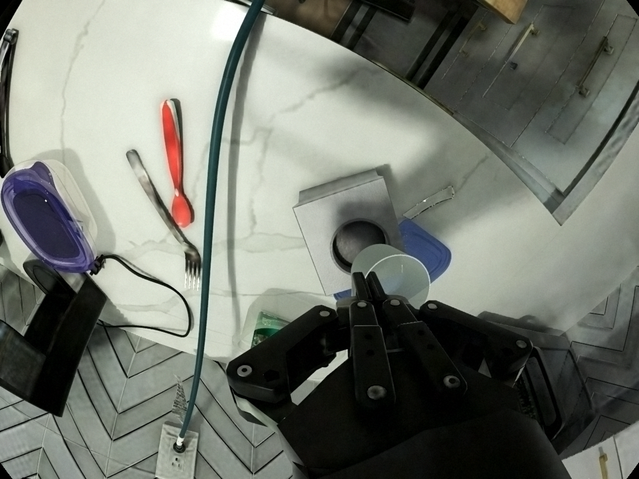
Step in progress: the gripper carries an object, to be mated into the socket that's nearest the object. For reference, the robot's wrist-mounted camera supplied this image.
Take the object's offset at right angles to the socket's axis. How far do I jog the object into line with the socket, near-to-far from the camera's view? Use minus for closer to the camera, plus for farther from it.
-18.2 mm
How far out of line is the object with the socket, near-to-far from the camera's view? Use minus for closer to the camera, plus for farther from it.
+18.2 mm
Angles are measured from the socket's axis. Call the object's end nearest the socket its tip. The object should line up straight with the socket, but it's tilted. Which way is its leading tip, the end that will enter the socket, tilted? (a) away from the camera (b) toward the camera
a
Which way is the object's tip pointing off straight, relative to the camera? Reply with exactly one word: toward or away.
away
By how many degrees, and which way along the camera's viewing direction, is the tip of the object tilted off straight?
3° away from the camera
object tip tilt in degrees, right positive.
-9
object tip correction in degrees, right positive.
9
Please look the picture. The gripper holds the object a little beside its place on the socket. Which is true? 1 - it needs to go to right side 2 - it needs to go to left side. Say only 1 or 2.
2
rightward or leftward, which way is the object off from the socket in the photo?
rightward
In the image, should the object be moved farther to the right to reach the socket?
No
